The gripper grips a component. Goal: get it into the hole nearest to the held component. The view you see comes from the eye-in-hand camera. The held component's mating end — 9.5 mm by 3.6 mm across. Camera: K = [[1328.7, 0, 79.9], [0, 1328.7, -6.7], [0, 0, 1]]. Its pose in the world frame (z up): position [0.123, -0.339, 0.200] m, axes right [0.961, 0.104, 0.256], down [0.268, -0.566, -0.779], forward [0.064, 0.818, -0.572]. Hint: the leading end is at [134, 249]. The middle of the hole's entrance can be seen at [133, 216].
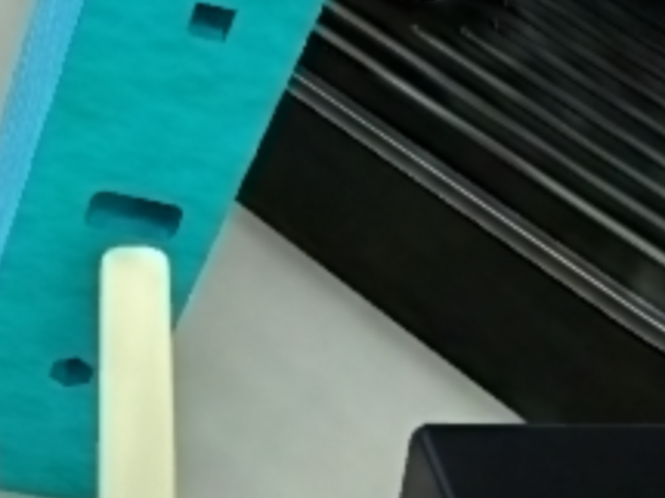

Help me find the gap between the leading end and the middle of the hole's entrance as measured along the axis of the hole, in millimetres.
6.7 mm

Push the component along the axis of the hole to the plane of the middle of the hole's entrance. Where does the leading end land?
[134, 214]

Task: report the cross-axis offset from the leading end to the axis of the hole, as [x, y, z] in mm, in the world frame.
[0.0, 0.0, -0.4]

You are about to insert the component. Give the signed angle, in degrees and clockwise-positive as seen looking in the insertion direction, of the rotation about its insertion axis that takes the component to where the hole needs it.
+13.9°

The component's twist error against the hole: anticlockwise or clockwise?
The twist error is anticlockwise.

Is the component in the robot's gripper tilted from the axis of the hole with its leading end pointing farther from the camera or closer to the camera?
closer

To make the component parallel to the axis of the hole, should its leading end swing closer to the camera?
no

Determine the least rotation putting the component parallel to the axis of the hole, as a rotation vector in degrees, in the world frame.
[-17, -1, -5]

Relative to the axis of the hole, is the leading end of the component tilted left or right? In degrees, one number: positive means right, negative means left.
-0.1
